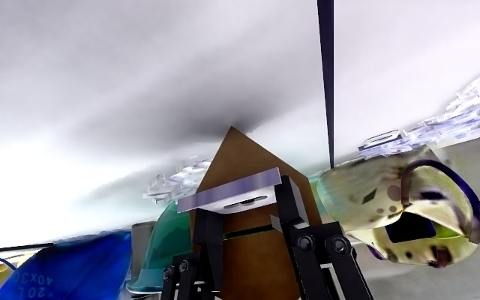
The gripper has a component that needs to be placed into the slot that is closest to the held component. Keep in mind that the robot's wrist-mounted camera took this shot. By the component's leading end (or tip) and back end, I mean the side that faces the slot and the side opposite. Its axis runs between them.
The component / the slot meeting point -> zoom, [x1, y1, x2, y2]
[230, 140, 370, 280]
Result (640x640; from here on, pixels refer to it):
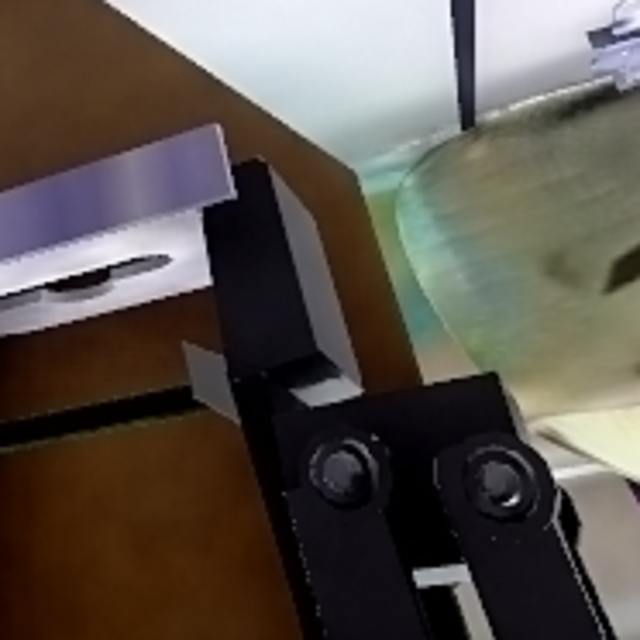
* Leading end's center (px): [117, 303]
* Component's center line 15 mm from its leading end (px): [57, 277]
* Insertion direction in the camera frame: [0.25, 0.31, 0.92]
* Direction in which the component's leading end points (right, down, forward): [0.49, 0.40, 0.77]
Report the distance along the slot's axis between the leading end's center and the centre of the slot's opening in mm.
Unclear from nearly end-on: probably 13 to 27 mm. A look from the side would help.
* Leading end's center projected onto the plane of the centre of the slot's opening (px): [139, 310]
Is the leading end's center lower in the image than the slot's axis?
No
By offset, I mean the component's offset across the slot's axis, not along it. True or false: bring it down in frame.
True
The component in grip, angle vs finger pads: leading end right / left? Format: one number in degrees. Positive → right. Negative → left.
-1
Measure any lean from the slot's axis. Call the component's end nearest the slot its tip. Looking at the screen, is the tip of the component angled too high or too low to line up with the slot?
Too low
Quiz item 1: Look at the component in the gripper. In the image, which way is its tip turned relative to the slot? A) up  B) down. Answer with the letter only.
B
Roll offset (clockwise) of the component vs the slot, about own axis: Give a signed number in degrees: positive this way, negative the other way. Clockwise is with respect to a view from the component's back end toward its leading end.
1
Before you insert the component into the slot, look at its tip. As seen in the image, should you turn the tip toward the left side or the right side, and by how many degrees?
The left side, 15 degrees
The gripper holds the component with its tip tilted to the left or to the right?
The tip is tilted to the right.
